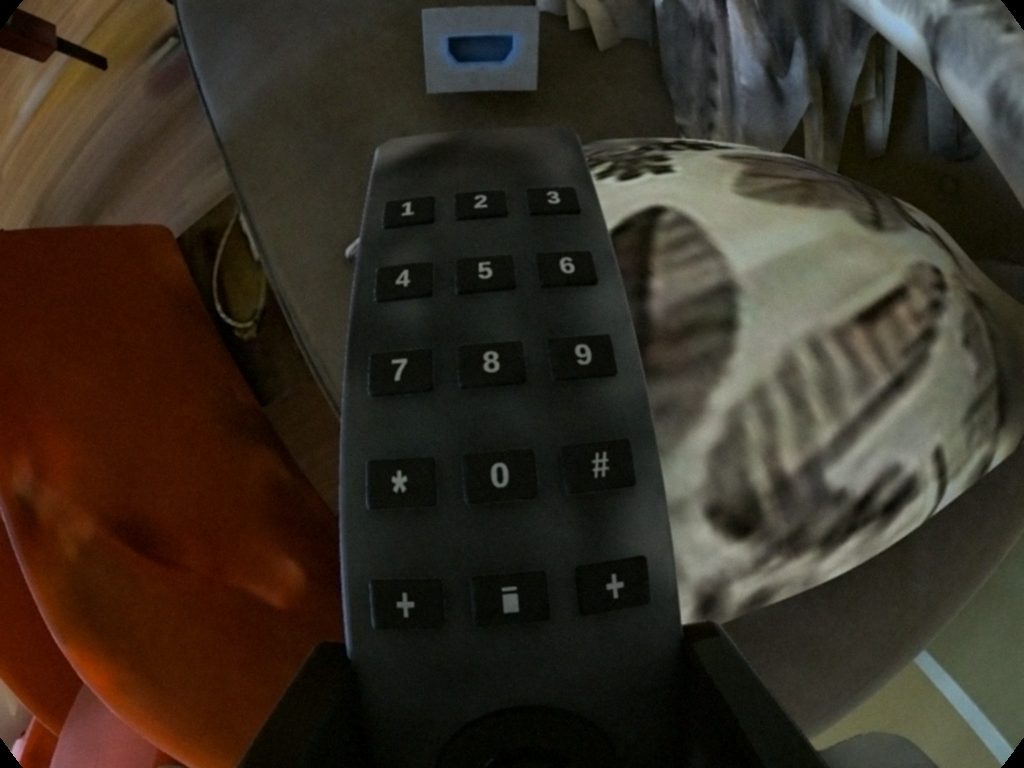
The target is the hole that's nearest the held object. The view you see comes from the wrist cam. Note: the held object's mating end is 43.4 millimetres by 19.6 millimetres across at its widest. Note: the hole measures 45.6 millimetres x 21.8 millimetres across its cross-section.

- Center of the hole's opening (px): [480, 50]
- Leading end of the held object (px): [478, 164]
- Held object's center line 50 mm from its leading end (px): [494, 362]
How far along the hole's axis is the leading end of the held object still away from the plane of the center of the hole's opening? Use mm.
Hard to tell when looking along the axis: roughly 196 to 229 mm. A look from the side would settle it.
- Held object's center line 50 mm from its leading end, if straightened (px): [478, 297]
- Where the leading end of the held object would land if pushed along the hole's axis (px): [480, 58]
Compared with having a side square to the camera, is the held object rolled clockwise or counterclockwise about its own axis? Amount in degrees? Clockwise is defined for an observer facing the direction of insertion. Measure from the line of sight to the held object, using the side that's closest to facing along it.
0°
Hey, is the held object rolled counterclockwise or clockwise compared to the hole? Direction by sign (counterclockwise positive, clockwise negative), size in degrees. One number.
1
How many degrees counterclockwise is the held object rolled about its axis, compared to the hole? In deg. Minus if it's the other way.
1
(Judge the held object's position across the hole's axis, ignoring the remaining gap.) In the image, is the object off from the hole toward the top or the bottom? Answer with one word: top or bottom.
bottom
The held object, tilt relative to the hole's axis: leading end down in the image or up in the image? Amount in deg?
Up, 18°
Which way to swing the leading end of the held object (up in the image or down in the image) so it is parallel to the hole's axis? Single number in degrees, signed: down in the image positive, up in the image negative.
18
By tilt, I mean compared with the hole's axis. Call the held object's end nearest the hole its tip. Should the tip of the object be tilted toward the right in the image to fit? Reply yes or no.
yes
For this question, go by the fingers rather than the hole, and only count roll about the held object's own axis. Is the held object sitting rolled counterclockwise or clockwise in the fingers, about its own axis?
Clockwise
